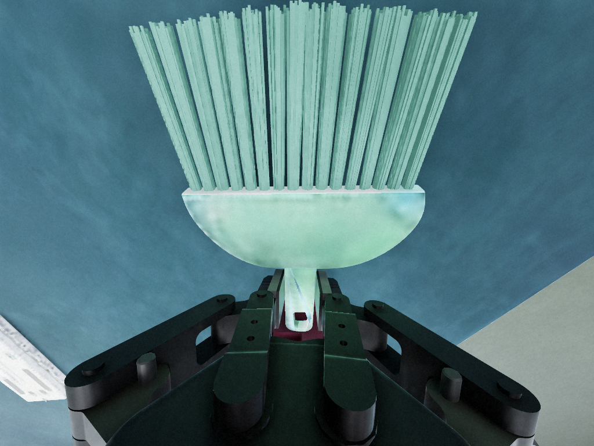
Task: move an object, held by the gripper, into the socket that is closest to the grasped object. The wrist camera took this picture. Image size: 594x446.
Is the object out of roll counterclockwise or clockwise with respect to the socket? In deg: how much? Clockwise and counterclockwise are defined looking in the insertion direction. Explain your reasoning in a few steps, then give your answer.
Across its leading end, its midline runs from (291, 326) to (307, 327)
Matched to the socket, that would run from (291, 327) to (307, 327)
So it's rolled about 1° clockwise
Answer: 1° clockwise

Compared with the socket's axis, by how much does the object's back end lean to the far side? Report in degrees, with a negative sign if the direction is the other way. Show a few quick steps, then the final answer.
If it were straight, the object would be seen about 39° from end-on
It's seen about 31° from end-on
Its back end leans 39 - 31 = 8° to the near side, so its leading end points to the far side
Answer: -8

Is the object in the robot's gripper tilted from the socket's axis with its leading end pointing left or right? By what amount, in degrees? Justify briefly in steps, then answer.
Leading end at (299, 327)
50 mm back along its center line: (300, 287)
If it were straight, that would be at (301, 280)
The difference has a component of 0.7 px left
At about 1.38 px/mm, that's 0.7 / 1.38 = 0.5 mm
Its back end leans asin(0.5 / 50) = 1° that way, so its leading end points right
Answer: 1° right

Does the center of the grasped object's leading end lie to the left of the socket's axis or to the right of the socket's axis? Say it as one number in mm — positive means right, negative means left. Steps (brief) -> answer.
Leading end at (299, 327), socket at (285, 339)
Gap along the axis ≈ 1.0 mm
Pushed straight in, it lands at (299, 328)
Its miss has a component of 14.0 px right
Scale that way ≈ 1.22 px/mm
Offset = 14.0 / 1.22 = 11.5 mm
Answer: 11.5

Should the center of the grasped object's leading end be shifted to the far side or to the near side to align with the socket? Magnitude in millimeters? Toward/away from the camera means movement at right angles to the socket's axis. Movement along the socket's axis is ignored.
11.1 mm to the near side

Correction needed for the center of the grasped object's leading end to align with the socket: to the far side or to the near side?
Near side
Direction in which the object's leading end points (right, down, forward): [-0.01, 0.83, 0.55]
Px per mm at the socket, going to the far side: 1.2
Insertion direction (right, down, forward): [-0.02, 0.90, 0.43]
